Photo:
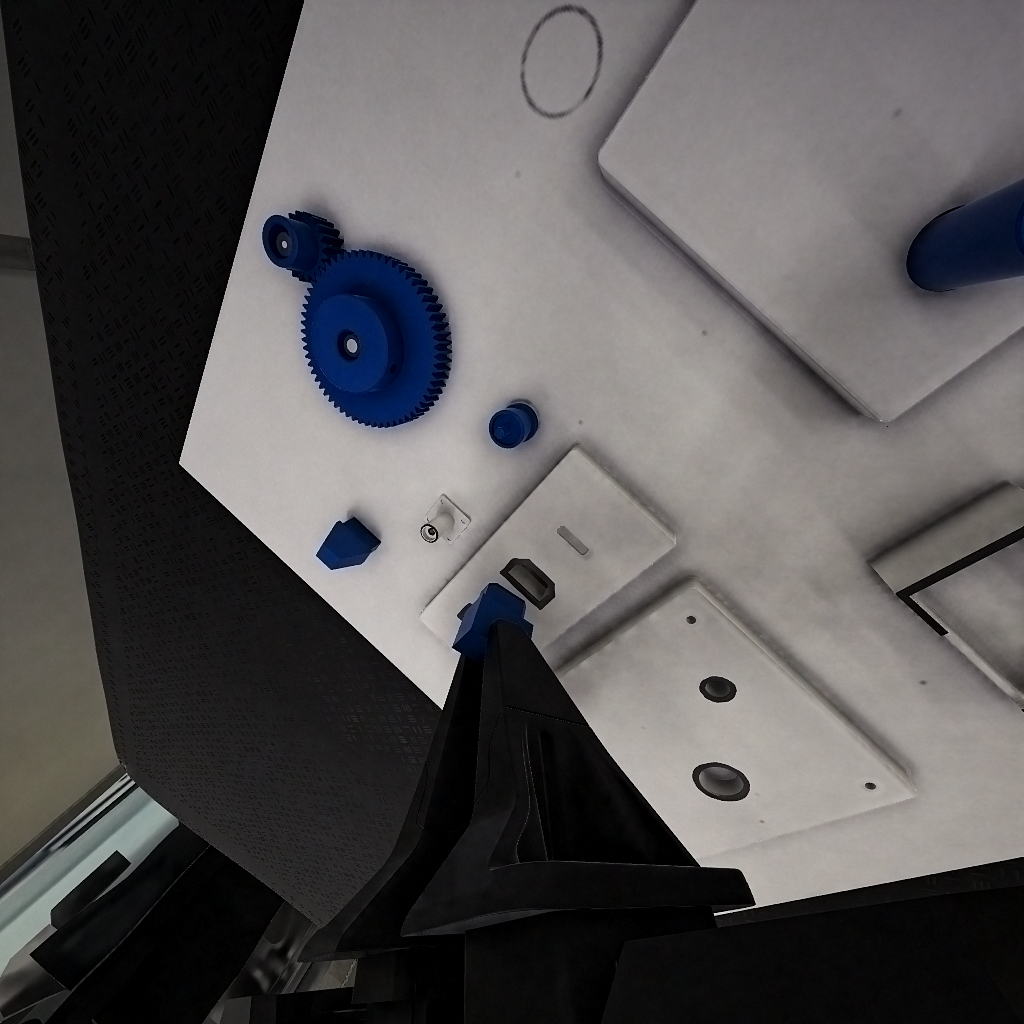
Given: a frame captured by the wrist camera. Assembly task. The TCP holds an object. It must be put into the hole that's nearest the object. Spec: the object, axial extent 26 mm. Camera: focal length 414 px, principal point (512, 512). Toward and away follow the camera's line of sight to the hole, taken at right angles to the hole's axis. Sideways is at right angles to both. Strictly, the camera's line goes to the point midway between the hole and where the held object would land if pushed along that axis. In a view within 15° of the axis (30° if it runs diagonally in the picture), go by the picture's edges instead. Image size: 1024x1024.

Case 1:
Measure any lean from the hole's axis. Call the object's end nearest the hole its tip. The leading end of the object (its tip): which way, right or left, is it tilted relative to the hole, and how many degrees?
Left, 12.5°
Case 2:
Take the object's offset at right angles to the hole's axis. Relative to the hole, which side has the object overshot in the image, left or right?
Left
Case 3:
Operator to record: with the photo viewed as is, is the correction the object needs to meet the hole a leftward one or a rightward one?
Rightward
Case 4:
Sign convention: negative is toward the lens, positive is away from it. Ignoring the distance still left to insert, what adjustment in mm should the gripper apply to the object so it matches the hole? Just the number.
3.7
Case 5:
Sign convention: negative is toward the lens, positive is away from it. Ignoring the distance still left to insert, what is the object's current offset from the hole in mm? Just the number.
-3.7
